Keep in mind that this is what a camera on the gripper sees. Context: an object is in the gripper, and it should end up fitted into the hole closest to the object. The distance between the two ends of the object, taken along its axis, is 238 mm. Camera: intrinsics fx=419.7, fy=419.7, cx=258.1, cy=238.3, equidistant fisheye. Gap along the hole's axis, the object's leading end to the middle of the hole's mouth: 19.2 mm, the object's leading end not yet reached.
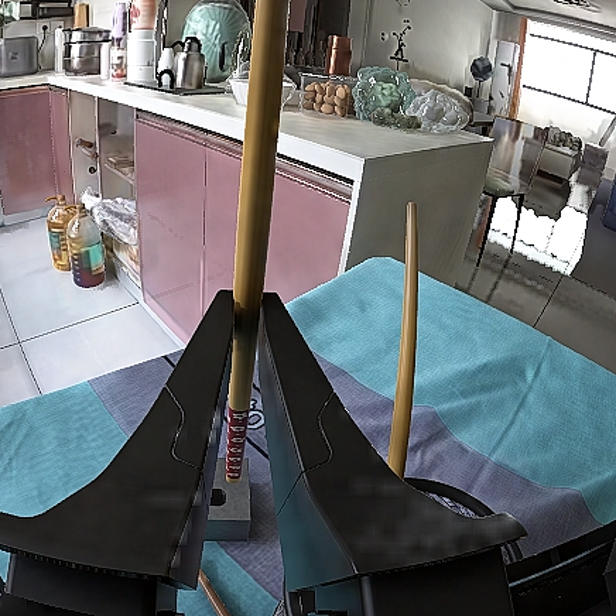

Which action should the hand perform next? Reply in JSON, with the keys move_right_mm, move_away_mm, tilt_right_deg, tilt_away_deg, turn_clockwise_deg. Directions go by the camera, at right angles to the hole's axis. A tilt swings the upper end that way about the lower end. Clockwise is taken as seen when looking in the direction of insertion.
{"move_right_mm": -9.0, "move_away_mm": -2.5, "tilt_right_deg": 1, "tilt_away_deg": 12, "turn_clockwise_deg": 0}

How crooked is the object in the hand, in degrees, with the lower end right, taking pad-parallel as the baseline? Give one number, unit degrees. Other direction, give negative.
0

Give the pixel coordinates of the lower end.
(233, 477)

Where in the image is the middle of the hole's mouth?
(215, 497)

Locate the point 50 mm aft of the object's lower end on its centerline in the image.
(236, 440)

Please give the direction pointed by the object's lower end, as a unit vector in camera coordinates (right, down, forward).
[-0.07, 0.78, 0.63]

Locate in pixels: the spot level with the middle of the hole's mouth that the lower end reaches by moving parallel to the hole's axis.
(232, 494)

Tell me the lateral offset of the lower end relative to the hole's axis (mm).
9 mm
